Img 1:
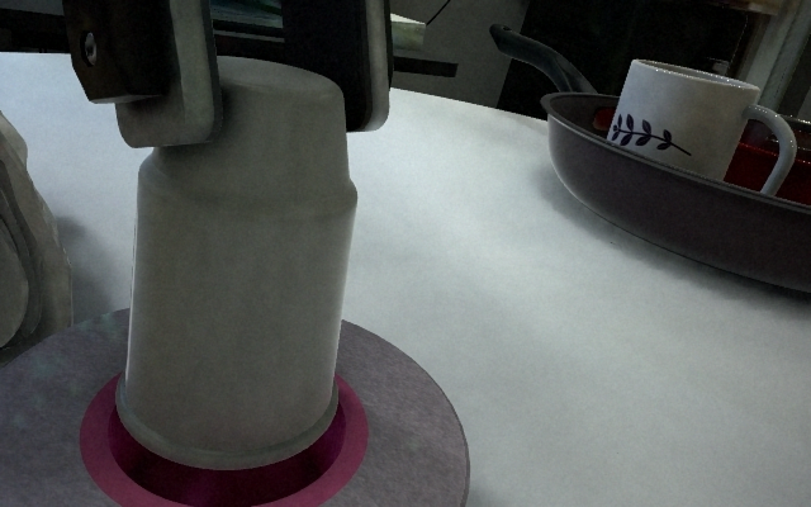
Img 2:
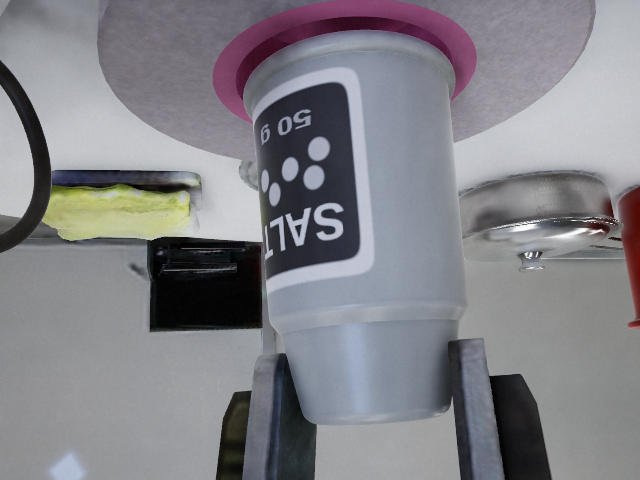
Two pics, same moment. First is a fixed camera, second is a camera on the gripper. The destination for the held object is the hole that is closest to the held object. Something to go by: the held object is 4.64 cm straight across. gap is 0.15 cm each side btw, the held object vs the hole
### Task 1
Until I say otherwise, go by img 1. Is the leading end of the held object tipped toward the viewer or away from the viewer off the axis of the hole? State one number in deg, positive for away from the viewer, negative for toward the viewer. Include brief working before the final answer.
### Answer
If it were straight, the held object would be seen about 51° from end-on
It's seen about 51° from end-on
Its tail end leans 51 - 51 = 0°
Answer: 0
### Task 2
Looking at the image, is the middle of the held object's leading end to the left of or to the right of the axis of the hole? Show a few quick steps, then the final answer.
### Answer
Leading end at (231, 396), hole at (233, 418)
Gap along the axis ≈ 3.0 mm
Pushed straight in, it lands at (230, 407)
Its miss has a component of 3.4 px to the left
Scale that way ≈ 4.71 px/mm
Offset = 3.4 / 4.71 = 0.7 mm
Answer: left
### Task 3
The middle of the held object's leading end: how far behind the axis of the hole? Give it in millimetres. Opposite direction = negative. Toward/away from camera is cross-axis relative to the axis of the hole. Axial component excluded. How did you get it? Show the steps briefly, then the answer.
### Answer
Img 1: leading end at (231, 396), hole at (233, 418)
Img 2: leading end at (347, 87), hole at (343, 83)
Let g be the gap along the axis, d the offset away from img 1's camera, and s the offset to the right in img 1
s ≈ -0.7 mm
In img 1 it looks 4.5 mm out along the axis: 0.76 g + 0.65 d = 4.5
In img 2 it looks 1.0 mm out along the axis: 0.87 g - 0.44 d + 0.21 s = 1.0
Solving: g = 3.0 mm, d = 3.4 mm
Answer: 3.4
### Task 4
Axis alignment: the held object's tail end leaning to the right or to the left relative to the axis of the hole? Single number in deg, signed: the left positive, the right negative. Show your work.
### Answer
Leading end at (231, 396)
50 mm back along its center line: (252, 183)
If it were straight, that would be at (250, 183)
The difference has a component of 2.5 px to the right
At about 5.51 px/mm, that's 2.5 / 5.51 = 0.5 mm
Its tail end leans asin(0.5 / 50) = 1° that way, so its leading end points to the left
Answer: -1
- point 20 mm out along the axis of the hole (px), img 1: (240, 341)
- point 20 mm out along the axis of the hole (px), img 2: (349, 165)
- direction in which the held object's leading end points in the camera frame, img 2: [-0.07, -0.97, 0.24]
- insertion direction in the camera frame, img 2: [-0.06, -0.97, 0.24]
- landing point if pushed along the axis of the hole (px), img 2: (346, 75)
